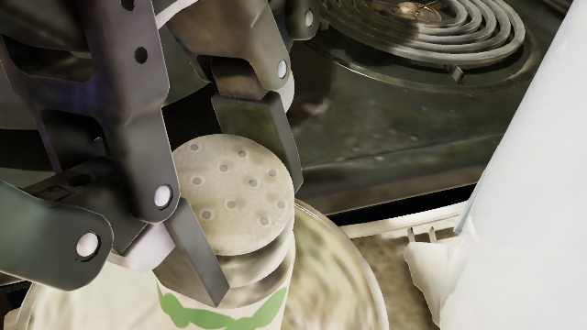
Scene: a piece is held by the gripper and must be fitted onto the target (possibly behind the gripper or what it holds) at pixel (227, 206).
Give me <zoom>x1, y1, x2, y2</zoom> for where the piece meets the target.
<zoom>110, 80, 360, 330</zoom>
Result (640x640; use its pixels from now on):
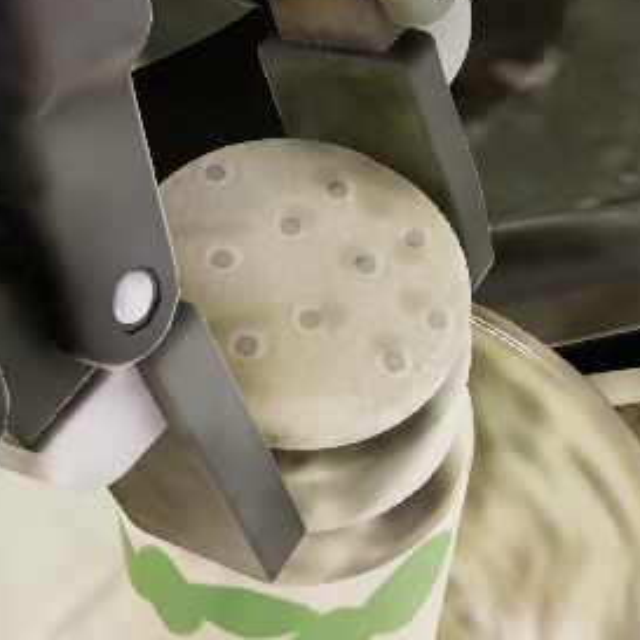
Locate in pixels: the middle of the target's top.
(298, 325)
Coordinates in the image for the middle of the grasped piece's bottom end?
(296, 295)
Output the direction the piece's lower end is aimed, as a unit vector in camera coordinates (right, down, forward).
[-0.24, 0.57, 0.78]
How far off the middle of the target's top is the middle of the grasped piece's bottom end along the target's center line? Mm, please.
4.9 mm
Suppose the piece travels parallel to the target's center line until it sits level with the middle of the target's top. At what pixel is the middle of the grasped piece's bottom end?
(296, 323)
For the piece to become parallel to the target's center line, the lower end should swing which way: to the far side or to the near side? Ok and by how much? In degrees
Near side, 10.5°
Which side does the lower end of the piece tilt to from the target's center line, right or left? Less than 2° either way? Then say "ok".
Left
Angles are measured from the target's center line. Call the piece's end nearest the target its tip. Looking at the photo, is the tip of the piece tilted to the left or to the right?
To the left.
